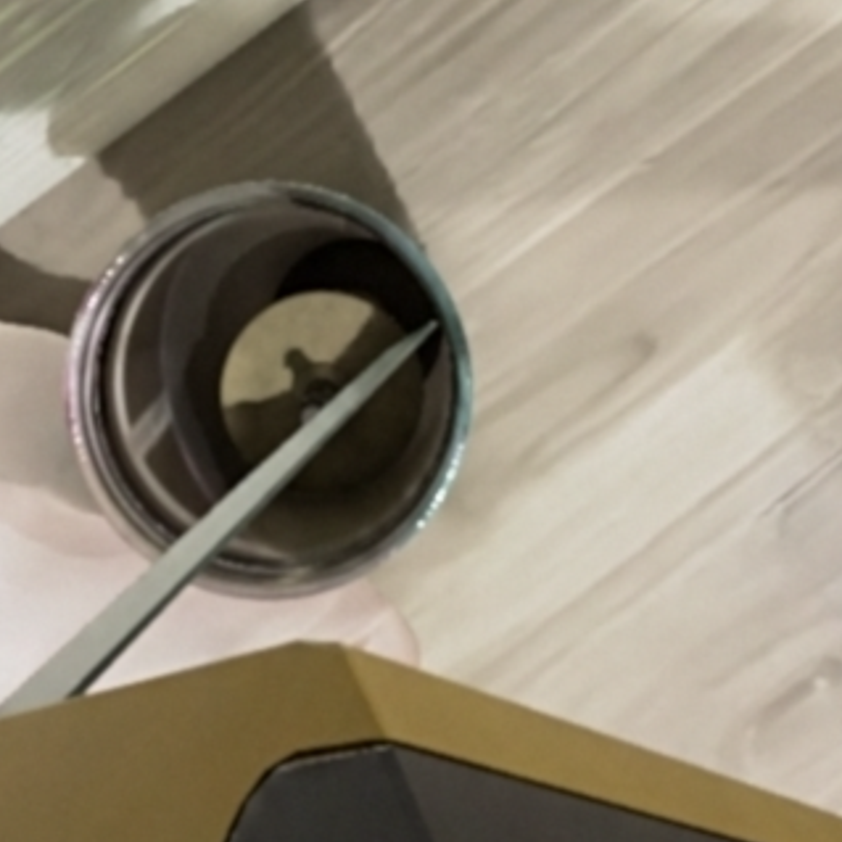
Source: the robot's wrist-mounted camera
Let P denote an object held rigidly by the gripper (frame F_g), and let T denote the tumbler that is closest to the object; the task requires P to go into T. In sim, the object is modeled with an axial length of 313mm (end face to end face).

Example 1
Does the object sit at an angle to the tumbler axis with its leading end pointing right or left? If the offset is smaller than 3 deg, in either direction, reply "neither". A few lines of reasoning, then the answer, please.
Leading end at [416, 334]
50 mm back along its center line: [389, 360]
If it were straight, that would be at [391, 359]
The difference has a component of 2.5 px left
At about 5.35 px/mm, that's 2.5 / 5.35 = 0.5 mm
Its tail end leans asin(0.5 / 50) = 1° that way, so its leading end points right
=> neither
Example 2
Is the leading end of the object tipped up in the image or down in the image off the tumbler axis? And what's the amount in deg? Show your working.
Leading end at [416, 334]
50 mm back along its center line: [389, 360]
If it were straight, that would be at [391, 359]
The difference has a component of 1.6 px down in the image
At about 5.45 px/mm, that's 1.6 / 5.45 = 0.3 mm
Its tail end leans asin(0.3 / 50) = 0° that way
=> 0 deg
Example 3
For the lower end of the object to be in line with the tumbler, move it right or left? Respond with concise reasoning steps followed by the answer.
Leading end at [416, 334], tumbler at [265, 389]
Gap along the axis ≈ 4.0 mm
Pushed straight in, it lands at [417, 332]
Its miss has a component of 152.0 px right
Scale that way ≈ 4.44 px/mm
Offset = 152.0 / 4.44 = 34.2 mm
=> left
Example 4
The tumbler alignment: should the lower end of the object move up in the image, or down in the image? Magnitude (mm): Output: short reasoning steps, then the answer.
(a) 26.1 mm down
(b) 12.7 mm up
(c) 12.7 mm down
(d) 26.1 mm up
Leading end at [416, 334], tumbler at [265, 389]
Gap along the axis ≈ 4.0 mm
Pushed straight in, it lands at [417, 332]
Its miss has a component of 57.6 px up in the image
Scale that way ≈ 4.53 px/mm
Offset = 57.6 / 4.53 = 12.7 mm
=> c
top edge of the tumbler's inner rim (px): [267, 192]
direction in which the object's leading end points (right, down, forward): [0.07, 0.08, 0.99]
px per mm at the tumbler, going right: 4.4
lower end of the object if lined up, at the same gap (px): [262, 391]
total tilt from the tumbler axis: 1 deg
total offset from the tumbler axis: 36.5 mm
